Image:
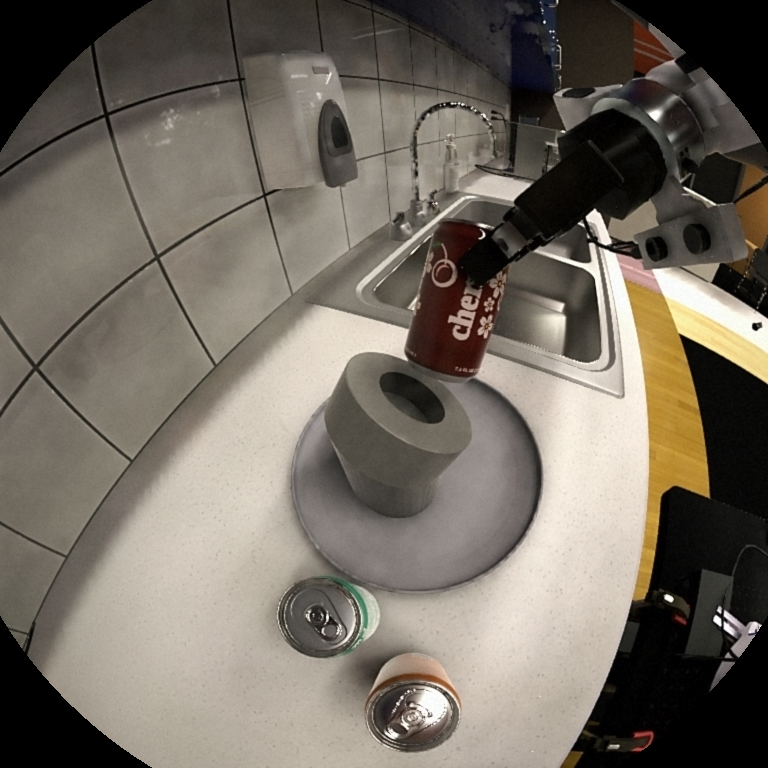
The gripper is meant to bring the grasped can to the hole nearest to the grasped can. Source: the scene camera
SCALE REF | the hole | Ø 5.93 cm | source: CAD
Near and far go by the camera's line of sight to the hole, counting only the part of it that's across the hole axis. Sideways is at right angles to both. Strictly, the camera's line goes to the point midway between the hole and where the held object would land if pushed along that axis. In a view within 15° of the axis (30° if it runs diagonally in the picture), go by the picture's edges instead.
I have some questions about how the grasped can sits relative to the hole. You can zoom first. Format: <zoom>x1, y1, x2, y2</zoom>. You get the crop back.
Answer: <zoom>250, 160, 560, 470</zoom>
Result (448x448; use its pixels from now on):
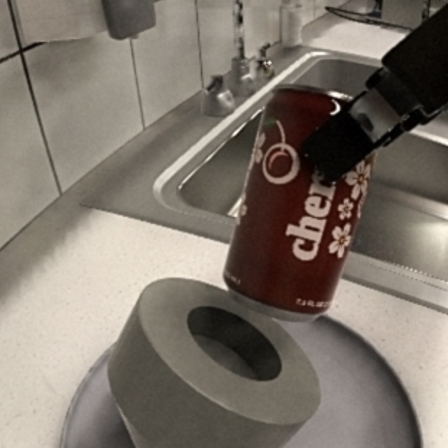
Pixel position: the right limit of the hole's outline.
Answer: (280,372)
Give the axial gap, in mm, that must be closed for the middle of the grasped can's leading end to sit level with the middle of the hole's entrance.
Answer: 30 mm
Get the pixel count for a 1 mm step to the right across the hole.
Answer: 1.8
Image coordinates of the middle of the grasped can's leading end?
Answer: (272,304)
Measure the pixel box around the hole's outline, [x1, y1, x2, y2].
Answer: [187, 305, 281, 381]
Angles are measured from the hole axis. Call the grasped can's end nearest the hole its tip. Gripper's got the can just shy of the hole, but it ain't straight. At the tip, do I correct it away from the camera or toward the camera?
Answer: Away
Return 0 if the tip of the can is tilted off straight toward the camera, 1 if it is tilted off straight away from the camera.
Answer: 0
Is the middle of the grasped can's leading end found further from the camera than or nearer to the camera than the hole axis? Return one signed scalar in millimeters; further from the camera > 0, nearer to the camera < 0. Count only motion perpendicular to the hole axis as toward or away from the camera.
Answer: -2
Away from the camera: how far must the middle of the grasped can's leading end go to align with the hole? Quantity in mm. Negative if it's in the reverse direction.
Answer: 2
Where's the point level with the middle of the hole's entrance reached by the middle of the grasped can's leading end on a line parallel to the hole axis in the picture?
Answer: (242,347)
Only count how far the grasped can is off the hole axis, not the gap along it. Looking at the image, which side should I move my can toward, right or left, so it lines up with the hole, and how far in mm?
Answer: Left, 5 mm
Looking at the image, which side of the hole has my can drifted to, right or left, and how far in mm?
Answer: Right, 5 mm
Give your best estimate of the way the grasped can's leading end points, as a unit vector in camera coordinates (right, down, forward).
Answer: [-0.23, 0.91, 0.35]
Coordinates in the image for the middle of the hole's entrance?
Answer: (235,341)
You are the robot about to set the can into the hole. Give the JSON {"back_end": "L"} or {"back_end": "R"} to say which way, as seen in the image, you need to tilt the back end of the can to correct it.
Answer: {"back_end": "R"}
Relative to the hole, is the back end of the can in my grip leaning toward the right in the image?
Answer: No
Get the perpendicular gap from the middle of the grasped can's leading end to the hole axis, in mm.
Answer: 5
